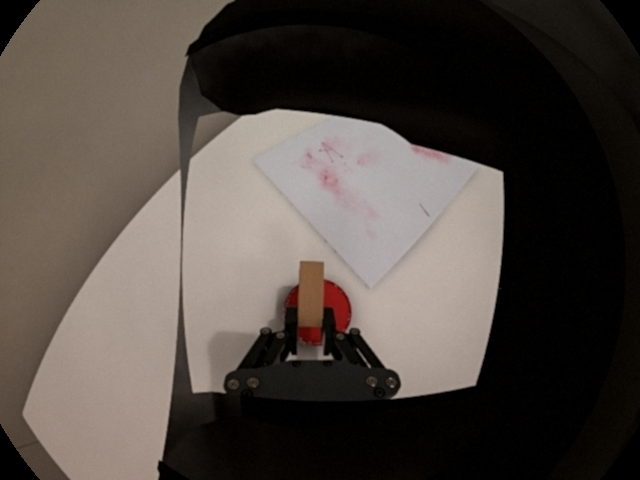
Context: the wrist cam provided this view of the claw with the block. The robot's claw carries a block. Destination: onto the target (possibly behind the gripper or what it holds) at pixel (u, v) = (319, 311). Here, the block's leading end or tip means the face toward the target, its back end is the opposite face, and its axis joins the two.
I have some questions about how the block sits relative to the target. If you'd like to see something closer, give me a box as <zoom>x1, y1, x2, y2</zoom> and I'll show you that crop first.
<zoom>240, 210, 430, 400</zoom>
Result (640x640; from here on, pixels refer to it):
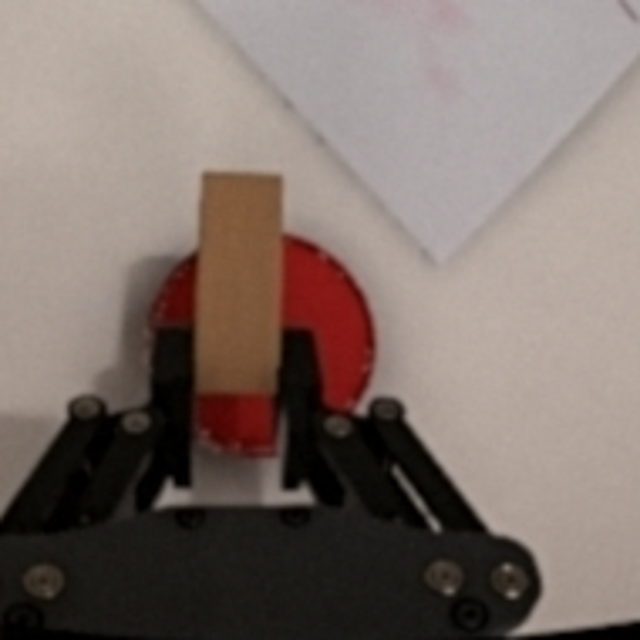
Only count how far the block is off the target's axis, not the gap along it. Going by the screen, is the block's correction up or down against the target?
The correction is down on the screen.
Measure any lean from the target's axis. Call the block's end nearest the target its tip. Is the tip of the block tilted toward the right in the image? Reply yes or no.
yes
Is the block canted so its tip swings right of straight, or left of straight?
Right
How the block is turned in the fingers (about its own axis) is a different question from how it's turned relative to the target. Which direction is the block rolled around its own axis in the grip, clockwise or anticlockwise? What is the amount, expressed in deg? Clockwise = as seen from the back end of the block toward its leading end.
1° clockwise
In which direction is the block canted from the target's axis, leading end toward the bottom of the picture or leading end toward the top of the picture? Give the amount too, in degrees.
4° up
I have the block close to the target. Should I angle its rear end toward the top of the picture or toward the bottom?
Top
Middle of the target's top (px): (266, 342)
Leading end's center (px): (232, 293)
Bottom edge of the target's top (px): (266, 457)
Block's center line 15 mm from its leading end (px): (236, 287)
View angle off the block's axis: 5°
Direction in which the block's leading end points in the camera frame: [-0.09, 0.30, 0.95]
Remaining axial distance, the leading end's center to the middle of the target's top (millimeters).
Hard to tell when looking along the axis: about 27 to 52 mm. A side view would help.
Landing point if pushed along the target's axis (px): (214, 311)
